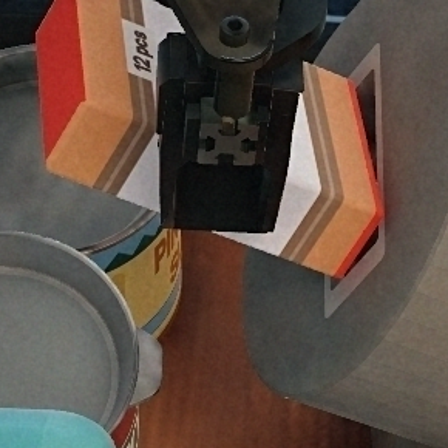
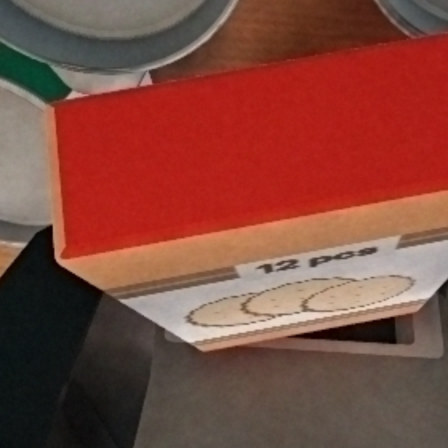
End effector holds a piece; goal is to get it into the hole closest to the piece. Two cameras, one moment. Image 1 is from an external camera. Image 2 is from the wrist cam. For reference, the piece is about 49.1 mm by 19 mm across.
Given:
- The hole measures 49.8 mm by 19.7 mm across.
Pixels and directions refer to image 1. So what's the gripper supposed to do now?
Turn the piece 13.8° clockwise, as seen from its rear end. Then slide it straight in.
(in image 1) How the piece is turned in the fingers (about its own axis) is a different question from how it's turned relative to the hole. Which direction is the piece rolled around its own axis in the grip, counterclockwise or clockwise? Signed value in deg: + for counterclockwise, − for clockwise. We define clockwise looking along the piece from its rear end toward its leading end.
7.9
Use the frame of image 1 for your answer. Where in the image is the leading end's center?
(349, 178)
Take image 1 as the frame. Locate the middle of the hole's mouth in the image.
(352, 178)
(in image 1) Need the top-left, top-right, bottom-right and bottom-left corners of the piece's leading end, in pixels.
(356, 80), (388, 218), (341, 281), (313, 141)
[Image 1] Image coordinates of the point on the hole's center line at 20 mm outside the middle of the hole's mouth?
(273, 148)
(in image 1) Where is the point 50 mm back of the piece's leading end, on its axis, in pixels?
(147, 100)
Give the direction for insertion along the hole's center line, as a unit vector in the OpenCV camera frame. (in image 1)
[0.87, 0.31, 0.37]
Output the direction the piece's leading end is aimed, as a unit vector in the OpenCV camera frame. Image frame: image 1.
[0.87, 0.32, 0.38]
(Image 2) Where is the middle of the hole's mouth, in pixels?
(300, 293)
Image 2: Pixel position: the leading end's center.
(300, 290)
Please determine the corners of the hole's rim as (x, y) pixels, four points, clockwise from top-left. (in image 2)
(197, 245), (412, 256), (414, 345), (185, 331)
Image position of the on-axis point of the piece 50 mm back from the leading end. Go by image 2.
(289, 209)
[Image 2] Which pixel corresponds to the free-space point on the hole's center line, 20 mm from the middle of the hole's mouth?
(297, 269)
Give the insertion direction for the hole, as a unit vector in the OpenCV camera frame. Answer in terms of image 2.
[0.05, 0.40, 0.92]
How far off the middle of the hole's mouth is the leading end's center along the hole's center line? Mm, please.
0.7 mm
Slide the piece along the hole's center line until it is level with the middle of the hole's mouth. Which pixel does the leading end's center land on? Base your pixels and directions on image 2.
(300, 291)
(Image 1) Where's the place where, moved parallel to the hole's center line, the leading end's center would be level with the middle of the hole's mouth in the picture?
(351, 179)
